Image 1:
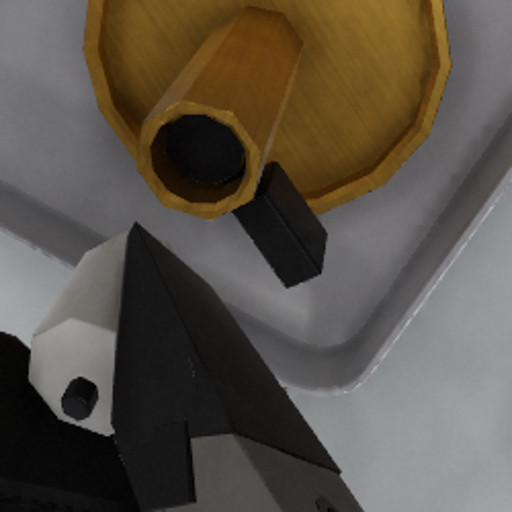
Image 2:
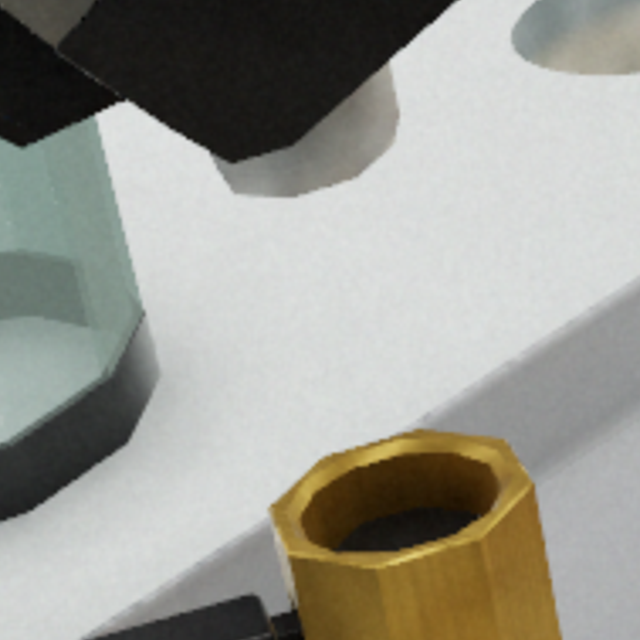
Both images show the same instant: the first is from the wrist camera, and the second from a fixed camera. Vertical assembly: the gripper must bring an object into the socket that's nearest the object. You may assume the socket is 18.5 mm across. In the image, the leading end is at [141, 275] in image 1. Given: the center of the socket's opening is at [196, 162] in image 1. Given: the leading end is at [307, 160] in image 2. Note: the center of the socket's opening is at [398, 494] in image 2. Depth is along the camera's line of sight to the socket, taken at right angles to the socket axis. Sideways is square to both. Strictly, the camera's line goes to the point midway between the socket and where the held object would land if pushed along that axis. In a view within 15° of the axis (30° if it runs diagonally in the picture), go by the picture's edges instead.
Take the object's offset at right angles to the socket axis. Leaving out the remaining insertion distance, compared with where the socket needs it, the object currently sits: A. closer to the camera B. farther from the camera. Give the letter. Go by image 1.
B

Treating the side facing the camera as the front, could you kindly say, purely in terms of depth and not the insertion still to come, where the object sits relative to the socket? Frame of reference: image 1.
Behind it
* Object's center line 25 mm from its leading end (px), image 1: [81, 396]
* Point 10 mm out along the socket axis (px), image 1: [182, 187]
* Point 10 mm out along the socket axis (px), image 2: [378, 399]
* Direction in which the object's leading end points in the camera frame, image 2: [0.30, 0.80, 0.52]
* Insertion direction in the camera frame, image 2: [0.30, 0.81, 0.51]
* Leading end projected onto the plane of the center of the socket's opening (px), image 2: [376, 492]
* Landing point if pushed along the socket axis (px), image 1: [195, 172]
